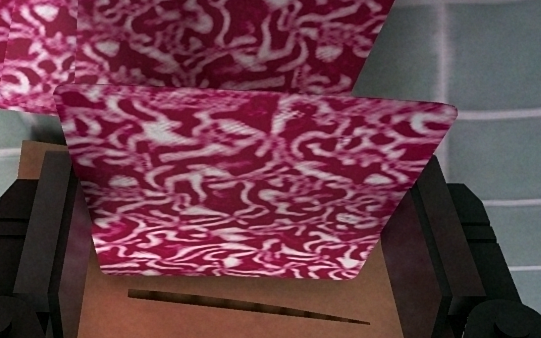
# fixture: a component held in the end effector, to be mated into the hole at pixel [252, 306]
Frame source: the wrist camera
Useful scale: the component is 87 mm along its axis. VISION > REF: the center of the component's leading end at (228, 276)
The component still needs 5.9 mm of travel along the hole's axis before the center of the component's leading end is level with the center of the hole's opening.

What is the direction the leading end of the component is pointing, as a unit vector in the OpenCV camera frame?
[-0.03, 0.38, 0.92]
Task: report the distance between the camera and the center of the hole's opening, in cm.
20.8 cm
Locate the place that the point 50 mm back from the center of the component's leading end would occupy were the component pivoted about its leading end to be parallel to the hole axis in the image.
(304, 164)
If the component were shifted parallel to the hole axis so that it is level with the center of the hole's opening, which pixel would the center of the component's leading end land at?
(221, 286)
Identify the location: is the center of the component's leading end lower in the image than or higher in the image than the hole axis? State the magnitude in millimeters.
Higher, 4.1 mm
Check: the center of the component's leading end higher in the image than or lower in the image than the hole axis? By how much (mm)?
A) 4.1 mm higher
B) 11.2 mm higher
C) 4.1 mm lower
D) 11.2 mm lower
A
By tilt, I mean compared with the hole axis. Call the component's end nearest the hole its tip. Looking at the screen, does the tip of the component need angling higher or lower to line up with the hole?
Lower
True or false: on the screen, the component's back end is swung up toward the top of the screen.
False
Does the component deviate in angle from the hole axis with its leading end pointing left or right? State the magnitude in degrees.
Right, 13°
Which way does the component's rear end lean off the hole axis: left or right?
Left
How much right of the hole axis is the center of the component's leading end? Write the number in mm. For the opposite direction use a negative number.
-7.3
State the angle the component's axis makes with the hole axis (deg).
15°
